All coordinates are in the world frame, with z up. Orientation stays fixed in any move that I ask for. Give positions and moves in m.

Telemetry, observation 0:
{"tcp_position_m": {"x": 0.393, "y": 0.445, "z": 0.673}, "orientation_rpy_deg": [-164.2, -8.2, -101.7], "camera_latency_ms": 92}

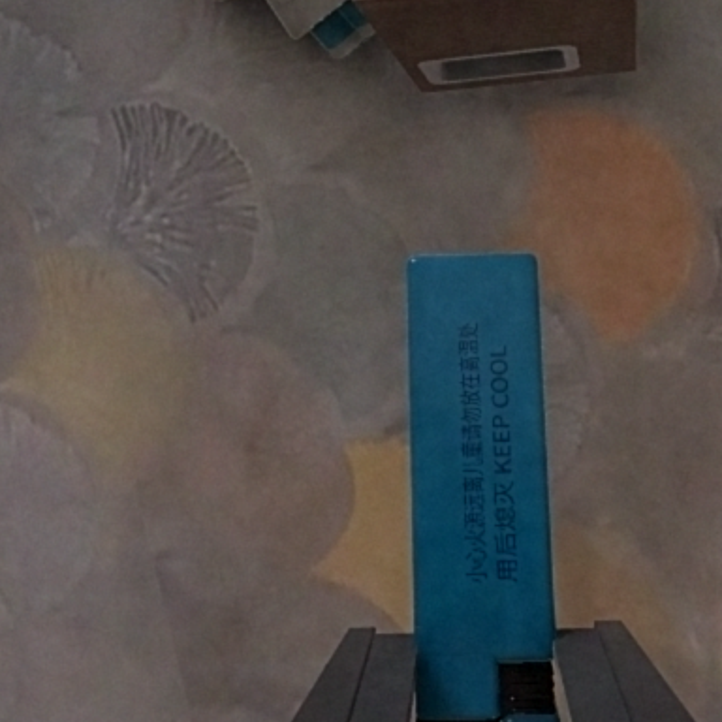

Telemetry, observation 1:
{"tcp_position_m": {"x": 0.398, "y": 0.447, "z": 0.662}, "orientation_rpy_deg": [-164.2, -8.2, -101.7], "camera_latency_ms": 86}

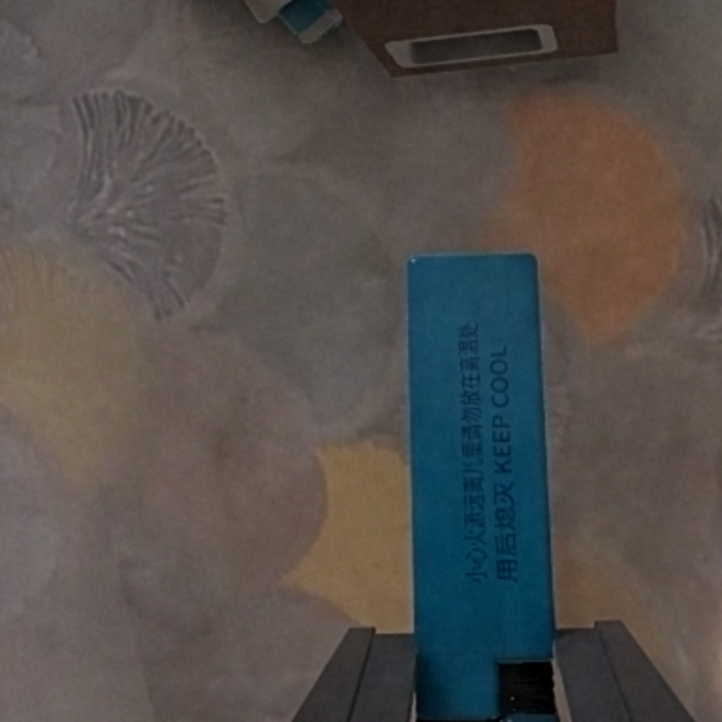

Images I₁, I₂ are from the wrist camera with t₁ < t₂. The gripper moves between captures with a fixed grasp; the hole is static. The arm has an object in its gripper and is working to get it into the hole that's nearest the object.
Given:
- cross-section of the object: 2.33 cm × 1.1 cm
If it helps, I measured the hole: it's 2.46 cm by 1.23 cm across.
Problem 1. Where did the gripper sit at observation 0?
{"x": 0.393, "y": 0.445, "z": 0.673}
